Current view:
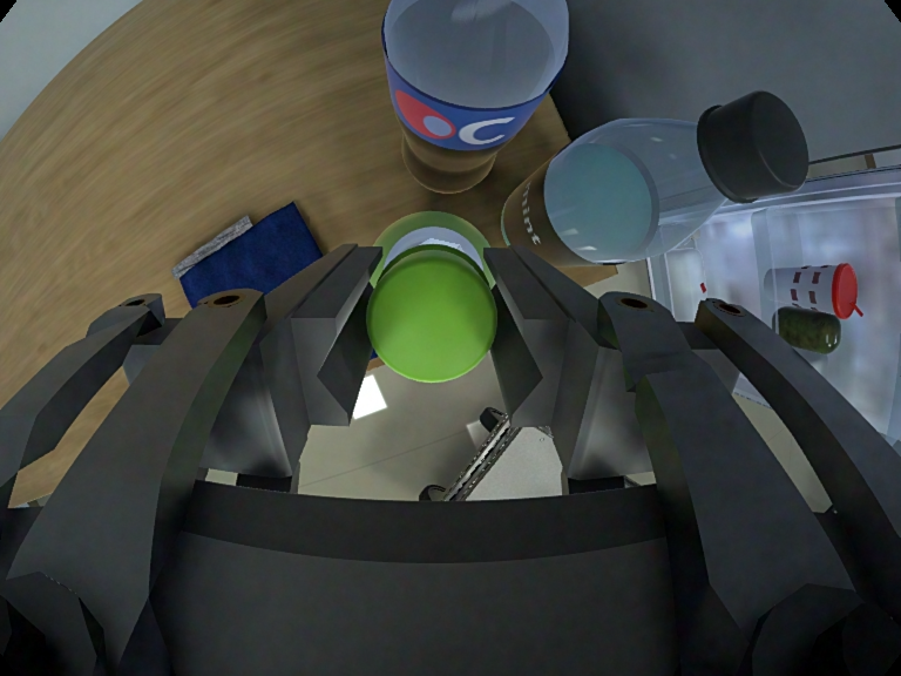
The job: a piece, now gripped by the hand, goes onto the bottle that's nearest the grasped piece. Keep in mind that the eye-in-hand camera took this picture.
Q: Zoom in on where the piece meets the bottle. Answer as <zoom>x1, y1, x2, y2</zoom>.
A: <zoom>310, 210, 500, 400</zoom>
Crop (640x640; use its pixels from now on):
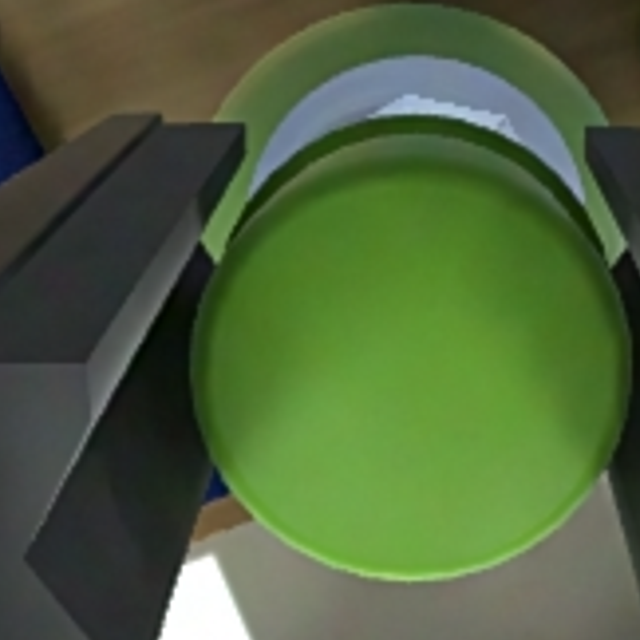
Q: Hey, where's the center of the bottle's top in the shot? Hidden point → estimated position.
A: (429, 224)
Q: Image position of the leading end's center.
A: (414, 311)
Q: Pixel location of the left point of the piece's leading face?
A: (217, 312)
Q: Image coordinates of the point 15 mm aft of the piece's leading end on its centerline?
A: (411, 354)
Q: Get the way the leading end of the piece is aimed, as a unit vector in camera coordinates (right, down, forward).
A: [-0.03, -0.29, 0.96]
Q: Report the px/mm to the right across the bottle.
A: 9.8
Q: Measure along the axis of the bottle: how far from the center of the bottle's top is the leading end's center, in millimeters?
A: Can't tell exactly when looking along the axis: roughly 15 to 29 mm. A side view would help.
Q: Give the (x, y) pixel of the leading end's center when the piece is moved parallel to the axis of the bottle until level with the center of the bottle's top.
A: (407, 295)
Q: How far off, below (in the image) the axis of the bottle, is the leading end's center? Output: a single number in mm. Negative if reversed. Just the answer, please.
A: 7.3
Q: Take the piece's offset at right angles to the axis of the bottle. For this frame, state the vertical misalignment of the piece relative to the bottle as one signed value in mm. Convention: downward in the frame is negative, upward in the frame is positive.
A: -7.3 mm
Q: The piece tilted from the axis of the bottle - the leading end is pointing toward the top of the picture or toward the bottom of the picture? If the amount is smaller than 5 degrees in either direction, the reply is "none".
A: Up
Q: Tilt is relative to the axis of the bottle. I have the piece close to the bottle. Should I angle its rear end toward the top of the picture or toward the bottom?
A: Top
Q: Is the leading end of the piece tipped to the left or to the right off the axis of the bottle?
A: Right
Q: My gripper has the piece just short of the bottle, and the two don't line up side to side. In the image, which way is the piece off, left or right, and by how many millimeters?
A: Left, 2.2 mm
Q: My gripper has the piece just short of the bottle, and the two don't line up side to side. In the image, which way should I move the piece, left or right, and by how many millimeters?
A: Right, 2.2 mm
